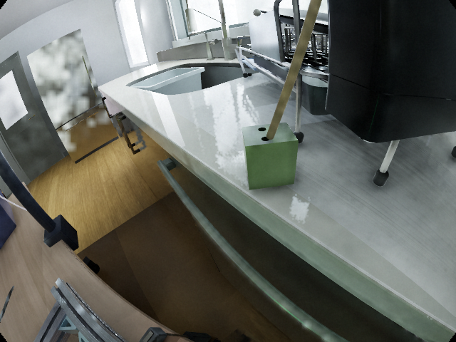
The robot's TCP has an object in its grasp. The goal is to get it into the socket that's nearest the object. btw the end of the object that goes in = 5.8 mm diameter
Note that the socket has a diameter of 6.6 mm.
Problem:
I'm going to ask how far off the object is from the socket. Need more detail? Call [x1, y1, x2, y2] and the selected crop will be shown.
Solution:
[210, 80, 310, 180]
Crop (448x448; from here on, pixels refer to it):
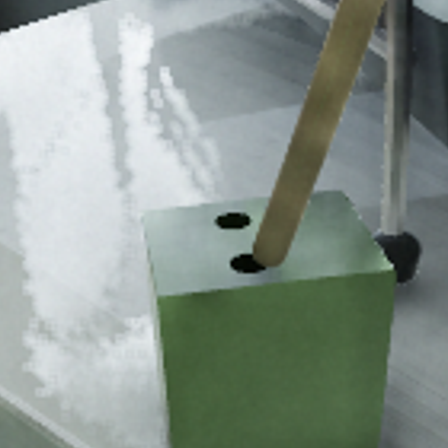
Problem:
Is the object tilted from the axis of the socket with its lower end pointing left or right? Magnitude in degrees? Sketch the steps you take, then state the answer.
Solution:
Lower end at [266, 259]
30 mm back along its center line: [325, 103]
If it were straight, that would be at [259, 85]
The difference has a component of 63.5 px right
At about 6.93 px/mm, that's 63.5 / 6.93 = 9.2 mm
Its upper end leans asin(9.2 / 30) = 18° that way, so its lower end points left
So: 18° left
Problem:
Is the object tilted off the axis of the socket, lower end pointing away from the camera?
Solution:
Yes
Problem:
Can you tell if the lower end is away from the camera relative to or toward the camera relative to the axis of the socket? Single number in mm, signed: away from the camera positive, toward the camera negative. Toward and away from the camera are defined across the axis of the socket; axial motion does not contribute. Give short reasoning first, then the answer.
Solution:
Lower end at [266, 259], socket at [249, 263]
Gap along the axis ≈ 2.0 mm
Pushed straight in, it lands at [266, 269]
Its miss has a component of 6.9 px toward the camera
Scale that way ≈ 3.13 px/mm
Offset = 6.9 / 3.13 = 2.2 mm
So: -2.2
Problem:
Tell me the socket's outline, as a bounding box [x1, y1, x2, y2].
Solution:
[229, 253, 269, 273]
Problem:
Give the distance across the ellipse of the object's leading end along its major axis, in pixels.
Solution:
35
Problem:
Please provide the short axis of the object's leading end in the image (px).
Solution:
20
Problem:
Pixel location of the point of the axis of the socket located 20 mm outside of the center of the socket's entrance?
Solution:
[244, 153]
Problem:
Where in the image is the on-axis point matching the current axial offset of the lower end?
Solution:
[249, 252]
